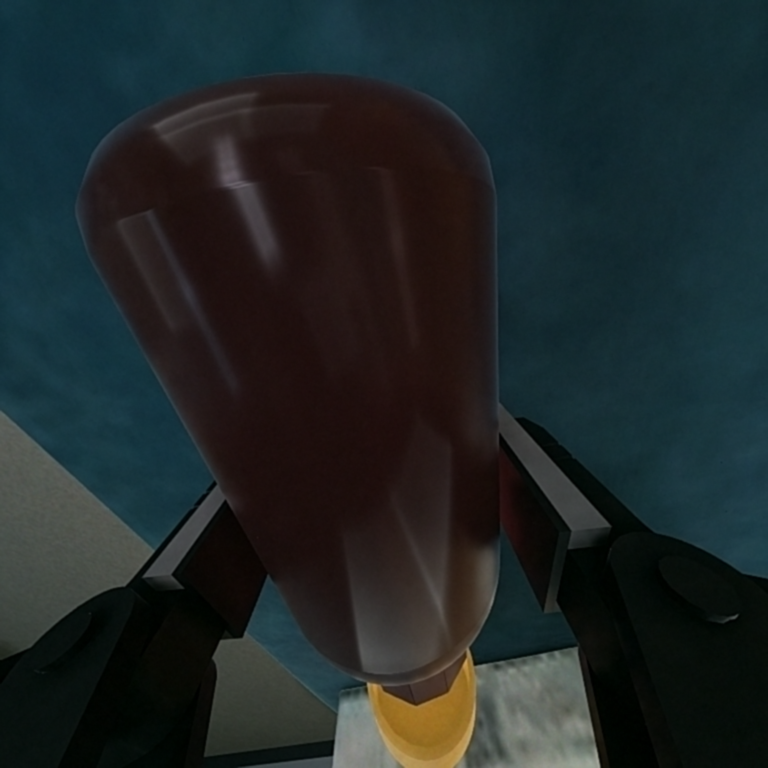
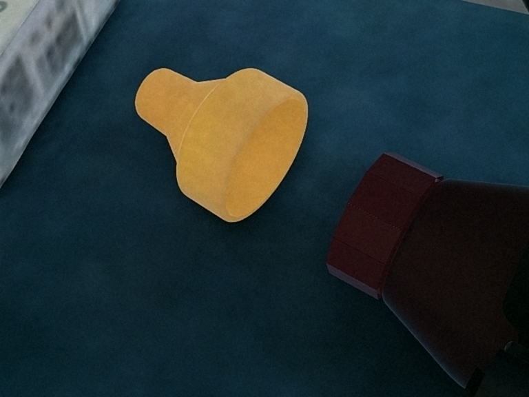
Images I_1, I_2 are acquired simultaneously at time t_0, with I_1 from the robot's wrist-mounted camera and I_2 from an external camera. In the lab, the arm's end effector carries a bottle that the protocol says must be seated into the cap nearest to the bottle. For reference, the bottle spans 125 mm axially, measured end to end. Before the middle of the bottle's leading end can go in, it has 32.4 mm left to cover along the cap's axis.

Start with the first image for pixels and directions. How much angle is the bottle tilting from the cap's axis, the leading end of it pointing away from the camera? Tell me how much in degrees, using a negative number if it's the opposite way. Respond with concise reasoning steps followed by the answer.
If it were straight, the bottle would be seen about 25° from end-on
It's seen about 24° from end-on
Its rear end leans 25 - 24 = 1° closer to the camera, so its leading end points farther from the camera
Final answer: 1
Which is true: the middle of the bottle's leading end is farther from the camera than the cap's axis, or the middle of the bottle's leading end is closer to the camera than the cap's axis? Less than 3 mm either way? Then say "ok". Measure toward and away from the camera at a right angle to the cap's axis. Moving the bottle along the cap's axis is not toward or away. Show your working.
The first image: leading end at (412, 619), cap at (418, 661)
The second image: leading end at (361, 212), cap at (266, 159)
Let g be the gap along the axis, d the offset away from the first image's camera, and s the offset to the right in the first image
s ≈ 0.1 mm
In the first image it looks 9.7 mm out along the axis: 0.34 g + 0.94 d = 9.7
In the second image it looks 29.6 mm out along the axis: 0.93 g + 0.34 d - 0.14 s = 29.6
Solving: g = 32.3 mm, d = -1.4 mm
Final answer: ok
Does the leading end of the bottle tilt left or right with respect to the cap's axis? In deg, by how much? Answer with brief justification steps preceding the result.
Leading end at (412, 619)
50 mm back along its center line: (387, 518)
If it were straight, that would be at (397, 514)
The difference has a component of 10.1 px left
At about 3.59 px/mm, that's 10.1 / 3.59 = 2.8 mm
Its rear end leans asin(2.8 / 50) = 3° that way, so its leading end points right
Final answer: 3 degrees right
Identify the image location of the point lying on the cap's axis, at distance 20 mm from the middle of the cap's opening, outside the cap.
(414, 633)
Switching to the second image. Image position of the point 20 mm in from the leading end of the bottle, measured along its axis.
(427, 246)
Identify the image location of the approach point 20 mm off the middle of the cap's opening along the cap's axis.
(323, 192)
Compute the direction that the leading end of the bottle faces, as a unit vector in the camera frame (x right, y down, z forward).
[-0.83, -0.44, 0.34]
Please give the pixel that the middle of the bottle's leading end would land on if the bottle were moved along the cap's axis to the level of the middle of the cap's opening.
(266, 156)
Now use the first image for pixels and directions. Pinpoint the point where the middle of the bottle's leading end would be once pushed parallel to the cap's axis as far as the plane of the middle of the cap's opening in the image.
(419, 667)
